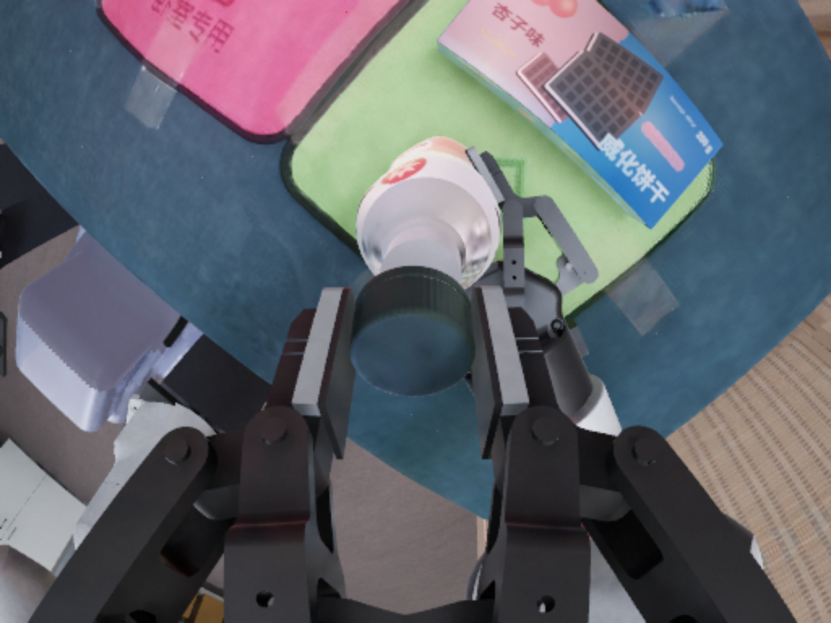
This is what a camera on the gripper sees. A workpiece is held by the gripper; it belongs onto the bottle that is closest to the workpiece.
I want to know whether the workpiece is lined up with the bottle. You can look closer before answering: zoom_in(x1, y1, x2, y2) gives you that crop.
zoom_in(300, 200, 500, 400)
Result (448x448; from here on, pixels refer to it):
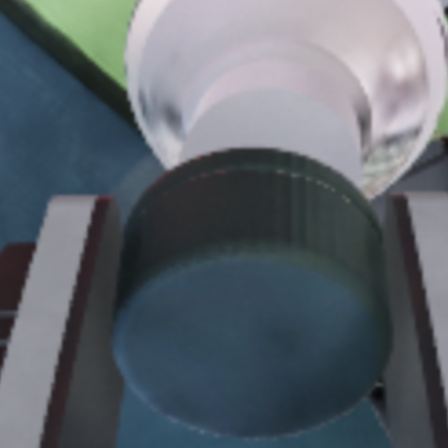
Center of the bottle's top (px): (269, 176)
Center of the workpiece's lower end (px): (253, 253)
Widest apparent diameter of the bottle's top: 184 px
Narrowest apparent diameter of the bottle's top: 166 px
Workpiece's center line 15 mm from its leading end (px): (251, 340)
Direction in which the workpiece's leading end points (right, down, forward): [0.01, -0.64, 0.77]
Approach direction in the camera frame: [0.07, -0.48, 0.87]
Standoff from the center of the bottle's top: 25 mm
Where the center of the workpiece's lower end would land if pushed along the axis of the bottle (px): (266, 171)
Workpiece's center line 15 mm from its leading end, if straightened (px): (242, 320)
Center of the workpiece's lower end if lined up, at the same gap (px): (257, 257)

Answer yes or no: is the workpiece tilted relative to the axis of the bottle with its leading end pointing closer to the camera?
Yes

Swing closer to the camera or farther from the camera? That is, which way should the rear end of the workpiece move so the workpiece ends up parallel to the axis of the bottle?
Closer

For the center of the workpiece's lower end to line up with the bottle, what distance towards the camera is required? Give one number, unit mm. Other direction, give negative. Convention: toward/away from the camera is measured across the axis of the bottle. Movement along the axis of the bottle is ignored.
-1
